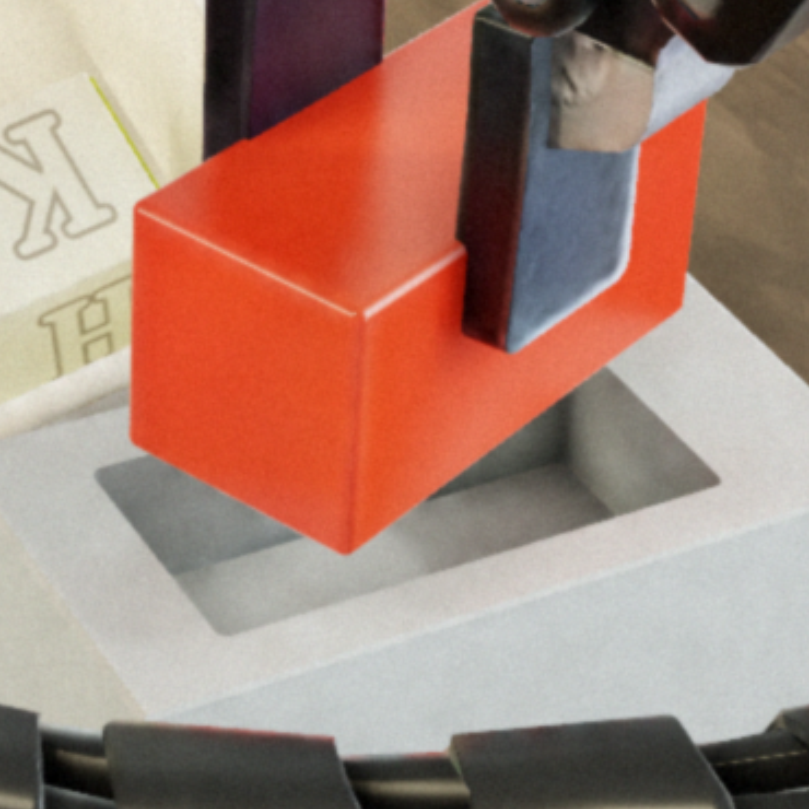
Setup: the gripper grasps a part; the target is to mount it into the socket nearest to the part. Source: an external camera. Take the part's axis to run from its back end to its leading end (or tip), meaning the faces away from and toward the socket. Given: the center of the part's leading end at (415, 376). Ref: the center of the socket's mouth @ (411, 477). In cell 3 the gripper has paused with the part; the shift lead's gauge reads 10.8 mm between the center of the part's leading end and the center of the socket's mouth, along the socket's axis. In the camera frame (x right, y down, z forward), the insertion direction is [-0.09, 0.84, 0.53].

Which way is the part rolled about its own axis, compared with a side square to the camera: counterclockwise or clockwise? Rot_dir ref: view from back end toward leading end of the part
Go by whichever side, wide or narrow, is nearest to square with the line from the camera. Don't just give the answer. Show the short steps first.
Across its leading end, its midline runs from (310, 322) to (525, 432)
Square to the camera, that would run from (279, 365) to (552, 387)
So it's rolled about 35° clockwise
So: Clockwise
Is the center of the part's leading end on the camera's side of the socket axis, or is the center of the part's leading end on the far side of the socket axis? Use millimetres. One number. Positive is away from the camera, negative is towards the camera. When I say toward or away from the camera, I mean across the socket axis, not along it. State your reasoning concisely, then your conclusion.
Leading end at (415, 376), socket at (411, 477)
Gap along the axis ≈ 10.8 mm
Pushed straight in, it lands at (409, 457)
Its miss has a component of 19.5 px away from the camera
Scale that way ≈ 5.57 px/mm
Offset = 19.5 / 5.57 = 3.5 mm
So: +3.5
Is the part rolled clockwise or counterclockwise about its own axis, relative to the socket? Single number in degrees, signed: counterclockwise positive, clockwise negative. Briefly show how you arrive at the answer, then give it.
Across its leading end, its midline runs from (310, 322) to (525, 432)
Matched to the socket, that would run from (350, 305) to (484, 452)
So it's rolled about 23° counterclockwise
So: +23
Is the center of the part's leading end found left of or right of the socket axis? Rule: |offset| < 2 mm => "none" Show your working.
Leading end at (415, 376), socket at (411, 477)
Gap along the axis ≈ 10.8 mm
Pushed straight in, it lands at (409, 457)
Its miss has a component of 3.2 px left
Scale that way ≈ 9.27 px/mm
Offset = 3.2 / 9.27 = 0.3 mm
So: none
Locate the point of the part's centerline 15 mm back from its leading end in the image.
(425, 260)
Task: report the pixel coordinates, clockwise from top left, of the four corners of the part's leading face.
(123, 445), (476, 212), (685, 313), (345, 567)
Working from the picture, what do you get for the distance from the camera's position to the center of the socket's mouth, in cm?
37.2 cm
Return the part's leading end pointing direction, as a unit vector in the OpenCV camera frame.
[-0.09, 0.84, 0.54]
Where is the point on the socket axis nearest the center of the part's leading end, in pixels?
(417, 396)
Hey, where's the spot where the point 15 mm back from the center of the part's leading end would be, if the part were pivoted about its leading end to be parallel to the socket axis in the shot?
(425, 259)
